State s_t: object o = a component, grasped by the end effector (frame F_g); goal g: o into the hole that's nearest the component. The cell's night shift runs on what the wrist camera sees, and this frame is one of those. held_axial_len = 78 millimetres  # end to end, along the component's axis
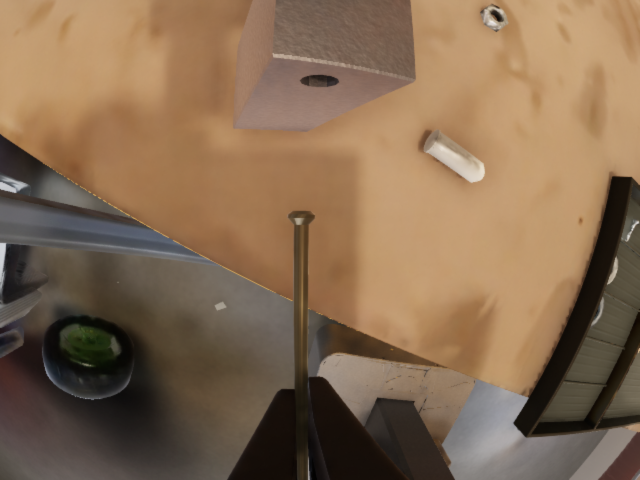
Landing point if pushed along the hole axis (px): (303, 74)
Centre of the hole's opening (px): (319, 81)
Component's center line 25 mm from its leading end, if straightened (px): (301, 344)
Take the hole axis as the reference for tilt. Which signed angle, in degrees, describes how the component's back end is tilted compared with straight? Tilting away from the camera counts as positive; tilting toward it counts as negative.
-6°
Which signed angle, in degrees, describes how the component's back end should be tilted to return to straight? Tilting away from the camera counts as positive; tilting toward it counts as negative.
+6°
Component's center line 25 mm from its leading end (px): (300, 350)
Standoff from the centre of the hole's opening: 0.024 m
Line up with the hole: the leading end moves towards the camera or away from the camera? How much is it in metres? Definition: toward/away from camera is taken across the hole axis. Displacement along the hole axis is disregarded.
0.004 m away
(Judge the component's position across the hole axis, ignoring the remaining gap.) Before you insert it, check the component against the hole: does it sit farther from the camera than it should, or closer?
Closer
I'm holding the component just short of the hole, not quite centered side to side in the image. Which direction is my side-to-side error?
Leftward.
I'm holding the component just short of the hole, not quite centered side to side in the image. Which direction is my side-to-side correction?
Rightward.
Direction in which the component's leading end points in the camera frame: [0.01, -1.00, -0.05]
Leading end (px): (301, 211)
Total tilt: 6 deg
